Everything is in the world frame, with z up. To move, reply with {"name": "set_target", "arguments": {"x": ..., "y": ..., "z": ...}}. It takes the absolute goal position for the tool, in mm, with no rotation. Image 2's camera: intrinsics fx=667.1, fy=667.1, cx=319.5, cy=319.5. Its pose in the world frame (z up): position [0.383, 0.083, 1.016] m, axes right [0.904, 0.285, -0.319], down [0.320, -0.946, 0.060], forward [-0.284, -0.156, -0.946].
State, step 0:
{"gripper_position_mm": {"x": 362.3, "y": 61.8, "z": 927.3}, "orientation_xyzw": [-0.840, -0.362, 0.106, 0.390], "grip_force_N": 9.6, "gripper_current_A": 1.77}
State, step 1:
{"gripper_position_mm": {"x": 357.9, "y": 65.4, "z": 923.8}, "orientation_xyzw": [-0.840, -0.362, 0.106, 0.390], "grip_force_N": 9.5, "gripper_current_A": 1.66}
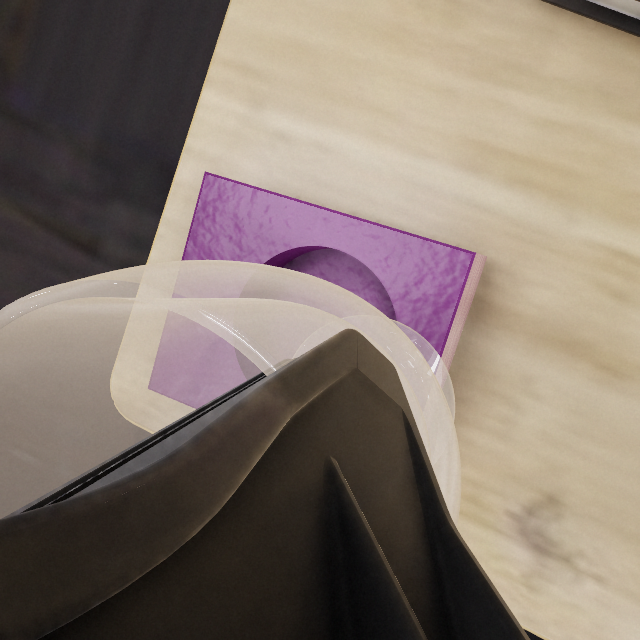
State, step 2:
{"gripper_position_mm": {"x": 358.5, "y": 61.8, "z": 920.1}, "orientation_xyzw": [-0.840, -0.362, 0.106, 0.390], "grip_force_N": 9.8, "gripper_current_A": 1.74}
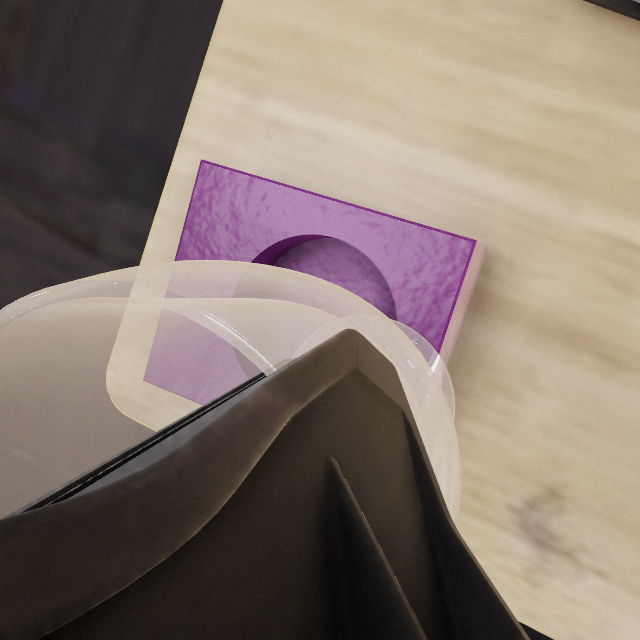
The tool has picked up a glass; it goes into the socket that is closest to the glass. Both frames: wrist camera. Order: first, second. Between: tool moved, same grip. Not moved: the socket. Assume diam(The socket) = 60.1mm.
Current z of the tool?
920.1 mm

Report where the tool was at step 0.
{"x": 362.3, "y": 61.8, "z": 927.3}

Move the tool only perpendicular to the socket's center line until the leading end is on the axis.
{"name": "set_target", "arguments": {"x": 331.1, "y": 79.7, "z": 920.1}}
